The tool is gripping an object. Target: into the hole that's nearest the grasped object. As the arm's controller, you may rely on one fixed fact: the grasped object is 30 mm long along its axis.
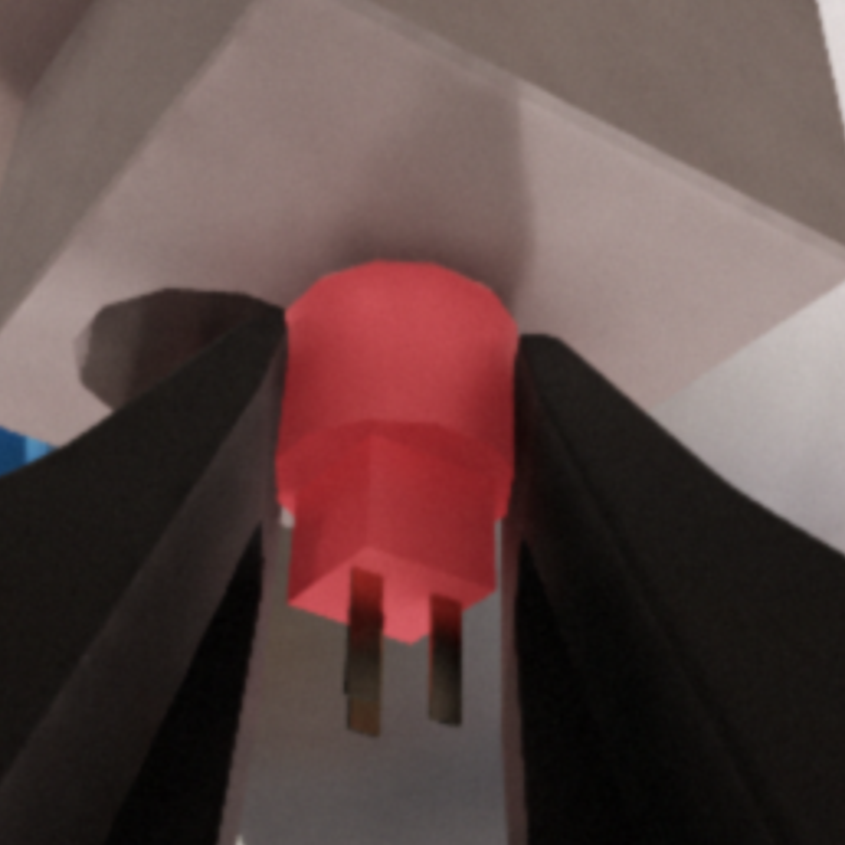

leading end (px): (400, 326)
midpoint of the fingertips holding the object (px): (397, 402)
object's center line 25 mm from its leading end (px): (388, 649)
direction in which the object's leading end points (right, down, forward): [0.03, -0.74, 0.67]
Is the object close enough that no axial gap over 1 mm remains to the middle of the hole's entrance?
yes
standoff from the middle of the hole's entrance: 0.4 mm
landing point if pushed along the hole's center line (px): (400, 322)
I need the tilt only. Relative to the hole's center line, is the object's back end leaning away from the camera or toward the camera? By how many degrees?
toward, 1 degree
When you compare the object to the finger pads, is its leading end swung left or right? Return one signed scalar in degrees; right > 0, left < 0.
-1
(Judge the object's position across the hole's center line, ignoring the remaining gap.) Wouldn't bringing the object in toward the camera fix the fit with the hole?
No
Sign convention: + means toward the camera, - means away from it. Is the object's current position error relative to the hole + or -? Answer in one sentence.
The error is +.
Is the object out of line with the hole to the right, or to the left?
right
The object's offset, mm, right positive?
13.9 mm
